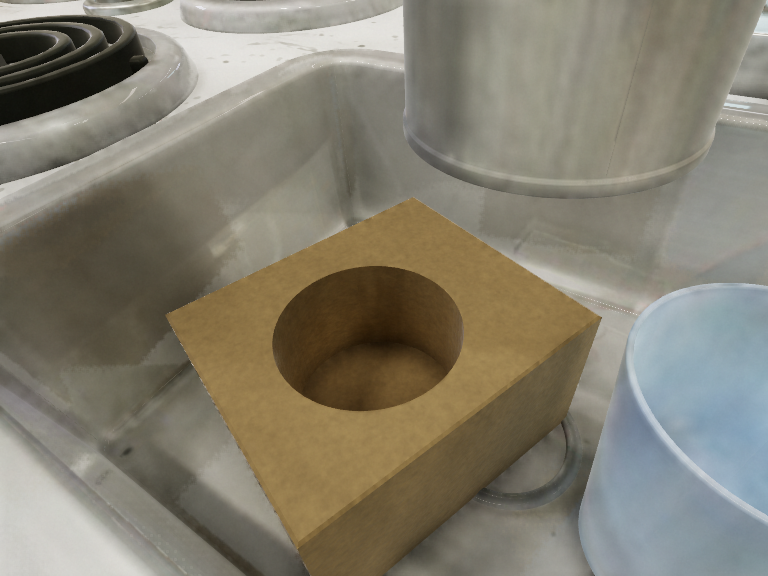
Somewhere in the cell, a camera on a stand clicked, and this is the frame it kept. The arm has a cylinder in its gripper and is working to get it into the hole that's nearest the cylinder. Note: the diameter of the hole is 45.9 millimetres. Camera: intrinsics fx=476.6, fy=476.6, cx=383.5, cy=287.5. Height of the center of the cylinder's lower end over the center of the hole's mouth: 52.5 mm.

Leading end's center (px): [546, 122]
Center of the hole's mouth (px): [367, 328]
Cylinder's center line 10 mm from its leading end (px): [558, 52]
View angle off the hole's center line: 42 deg
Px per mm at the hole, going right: 4.1
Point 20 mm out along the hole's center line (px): [359, 264]
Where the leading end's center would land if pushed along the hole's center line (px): [507, 345]
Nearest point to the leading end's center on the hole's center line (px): [339, 115]
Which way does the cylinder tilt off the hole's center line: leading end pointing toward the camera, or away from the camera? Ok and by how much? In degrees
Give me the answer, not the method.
Toward, 1 deg
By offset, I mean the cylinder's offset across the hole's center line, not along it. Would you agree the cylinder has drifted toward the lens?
Yes
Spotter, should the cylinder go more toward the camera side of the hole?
No
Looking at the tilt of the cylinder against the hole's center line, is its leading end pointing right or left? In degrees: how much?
0 deg
